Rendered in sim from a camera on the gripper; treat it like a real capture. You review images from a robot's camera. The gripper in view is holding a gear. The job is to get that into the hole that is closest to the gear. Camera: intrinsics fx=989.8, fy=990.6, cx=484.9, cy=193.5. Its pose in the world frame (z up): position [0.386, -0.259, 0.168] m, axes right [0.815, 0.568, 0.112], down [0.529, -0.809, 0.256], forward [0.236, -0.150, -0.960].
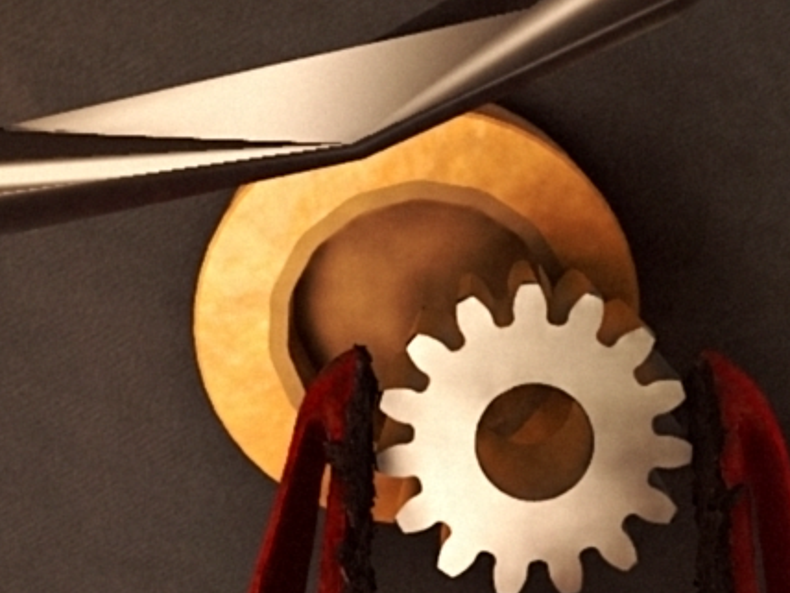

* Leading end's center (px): (525, 395)
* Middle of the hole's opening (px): (422, 328)
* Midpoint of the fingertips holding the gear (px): (532, 372)
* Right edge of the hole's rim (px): (553, 296)
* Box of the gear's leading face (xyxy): [391, 261, 660, 527]
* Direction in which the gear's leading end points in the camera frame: [-0.01, -0.04, 1.00]
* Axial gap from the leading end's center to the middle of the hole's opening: 10 mm
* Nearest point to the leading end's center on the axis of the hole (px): (426, 354)
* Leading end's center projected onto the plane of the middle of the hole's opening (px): (515, 368)
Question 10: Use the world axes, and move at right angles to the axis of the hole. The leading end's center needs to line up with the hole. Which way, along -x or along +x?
-x
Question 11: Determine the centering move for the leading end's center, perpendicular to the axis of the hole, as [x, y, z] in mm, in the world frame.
[-17.0, -2.4, 0.0]
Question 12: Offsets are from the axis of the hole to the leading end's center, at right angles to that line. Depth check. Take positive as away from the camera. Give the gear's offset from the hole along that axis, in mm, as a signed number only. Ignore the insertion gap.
+11
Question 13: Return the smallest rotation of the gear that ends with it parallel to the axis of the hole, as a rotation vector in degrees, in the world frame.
[7, 12, 0]
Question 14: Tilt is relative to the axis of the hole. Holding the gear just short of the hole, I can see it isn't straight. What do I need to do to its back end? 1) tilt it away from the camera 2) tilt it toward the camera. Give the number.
1
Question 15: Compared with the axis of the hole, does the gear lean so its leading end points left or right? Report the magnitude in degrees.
3° right
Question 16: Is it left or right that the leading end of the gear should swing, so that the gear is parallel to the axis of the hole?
Left
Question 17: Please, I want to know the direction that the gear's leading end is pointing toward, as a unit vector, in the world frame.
[0.21, -0.12, -0.97]
